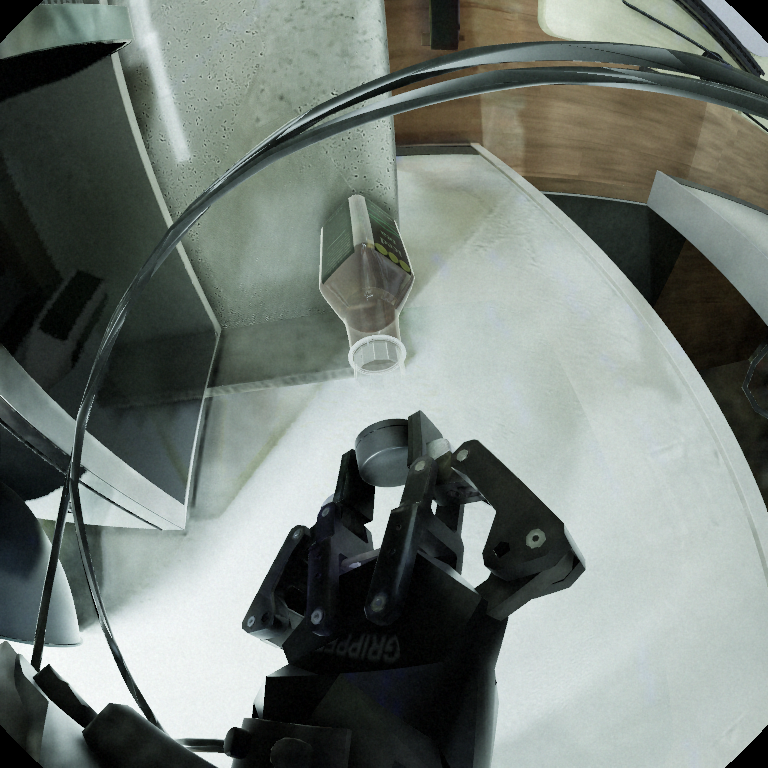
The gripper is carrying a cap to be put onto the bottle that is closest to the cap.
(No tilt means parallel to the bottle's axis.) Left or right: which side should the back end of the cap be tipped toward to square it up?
Left
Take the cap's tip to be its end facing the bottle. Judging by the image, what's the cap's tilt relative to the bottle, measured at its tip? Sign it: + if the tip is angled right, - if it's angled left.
-4°
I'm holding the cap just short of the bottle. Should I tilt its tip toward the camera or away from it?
Toward the camera.
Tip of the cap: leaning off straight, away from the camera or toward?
Away
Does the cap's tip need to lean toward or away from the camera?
It needs to lean toward the camera.
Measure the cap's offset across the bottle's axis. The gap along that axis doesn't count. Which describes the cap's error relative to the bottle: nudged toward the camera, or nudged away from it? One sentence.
It's nudged toward the camera.
